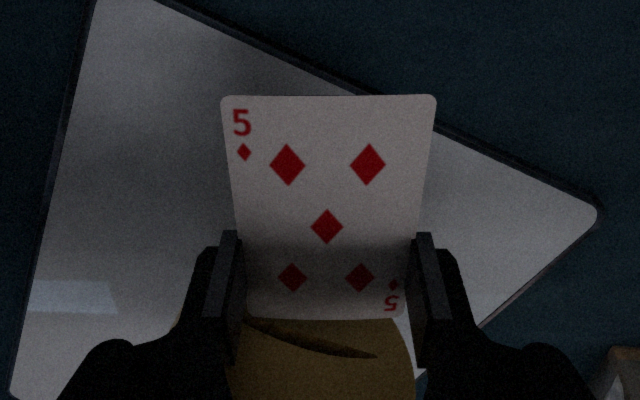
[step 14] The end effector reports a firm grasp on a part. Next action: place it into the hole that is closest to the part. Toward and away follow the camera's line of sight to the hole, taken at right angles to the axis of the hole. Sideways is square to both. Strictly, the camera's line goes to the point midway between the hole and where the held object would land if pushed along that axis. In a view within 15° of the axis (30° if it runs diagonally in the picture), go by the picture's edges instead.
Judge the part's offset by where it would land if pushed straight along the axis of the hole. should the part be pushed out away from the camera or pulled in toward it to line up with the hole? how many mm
pulled in toward the camera, 2 mm
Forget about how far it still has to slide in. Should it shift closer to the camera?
Yes
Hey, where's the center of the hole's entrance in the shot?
(307, 342)
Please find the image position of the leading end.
(325, 318)
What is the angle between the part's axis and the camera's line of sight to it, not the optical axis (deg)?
39°
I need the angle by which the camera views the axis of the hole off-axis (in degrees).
42°
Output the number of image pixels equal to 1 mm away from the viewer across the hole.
2.1
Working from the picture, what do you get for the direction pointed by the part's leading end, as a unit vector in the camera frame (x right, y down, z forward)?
[0.00, 0.79, 0.61]
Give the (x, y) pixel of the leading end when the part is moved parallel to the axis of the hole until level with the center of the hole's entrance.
(309, 338)
